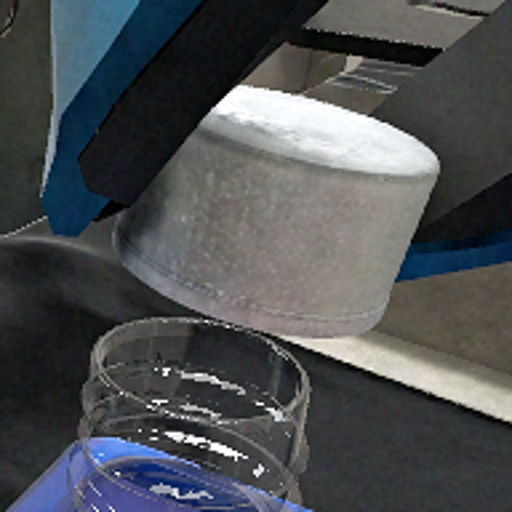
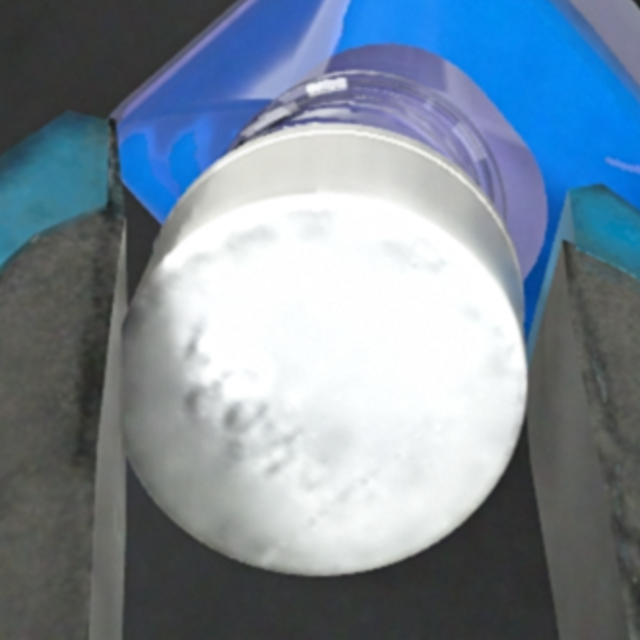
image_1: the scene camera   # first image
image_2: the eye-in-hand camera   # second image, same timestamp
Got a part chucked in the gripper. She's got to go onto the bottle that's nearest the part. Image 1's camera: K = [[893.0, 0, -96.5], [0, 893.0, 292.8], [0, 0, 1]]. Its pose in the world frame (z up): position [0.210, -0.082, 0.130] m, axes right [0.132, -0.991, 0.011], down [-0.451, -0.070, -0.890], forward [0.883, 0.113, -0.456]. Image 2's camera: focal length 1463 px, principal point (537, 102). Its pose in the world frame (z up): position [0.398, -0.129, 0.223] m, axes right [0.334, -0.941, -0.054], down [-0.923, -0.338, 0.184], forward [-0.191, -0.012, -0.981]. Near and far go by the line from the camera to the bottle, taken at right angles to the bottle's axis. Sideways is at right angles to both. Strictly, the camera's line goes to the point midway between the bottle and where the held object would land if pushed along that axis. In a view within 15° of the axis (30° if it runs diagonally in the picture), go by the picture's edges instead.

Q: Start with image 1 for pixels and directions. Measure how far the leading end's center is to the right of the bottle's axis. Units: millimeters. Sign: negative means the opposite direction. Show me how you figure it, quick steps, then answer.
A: Leading end at (242, 268), bottle at (198, 363)
Gap along the axis ≈ 16.8 mm
Pushed straight on, it lands at (223, 362)
Its miss has a component of 24.1 px to the right
Scale that way ≈ 6.51 px/mm
Offset = 24.1 / 6.51 = 3.7 mm
Answer: 3.7

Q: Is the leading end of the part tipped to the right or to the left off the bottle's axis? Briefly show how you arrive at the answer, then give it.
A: Leading end at (242, 268)
20 mm back along its center line: (286, 146)
If it were straight, that would be at (267, 143)
The difference has a component of 19.3 px to the right
At about 7.44 px/mm, that's 19.3 / 7.44 = 2.6 mm
Its back end leans asin(2.6 / 20) = 7° that way, so its leading end points to the left
Answer: left

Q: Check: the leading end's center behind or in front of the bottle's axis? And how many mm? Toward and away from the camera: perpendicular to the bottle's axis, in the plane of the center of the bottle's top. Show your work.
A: Image 1: leading end at (242, 268), bottle at (198, 363)
Image 2: leading end at (336, 303), bottle at (328, 254)
Let g be the gap along the axis, d the offset away from image 1's camera, and s the offset to the right in image 1
s ≈ 3.7 mm
In image 1 it looks 15.6 mm out along the axis: 0.87 g + 0.49 d - 0.01 s = 15.6
In image 2 it looks 3.9 mm out along the axis: 0.34 g - 0.94 d = 3.9
Solving: g = 16.9 mm, d = 2.0 mm
Answer: behind, 2.0 mm
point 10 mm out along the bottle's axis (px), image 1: (208, 308)
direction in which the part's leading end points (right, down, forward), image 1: [-0.14, 0.87, 0.48]
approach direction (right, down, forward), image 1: [-0.01, 0.89, 0.46]
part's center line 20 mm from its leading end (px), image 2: (322, 380)
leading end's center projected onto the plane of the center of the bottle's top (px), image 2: (362, 258)
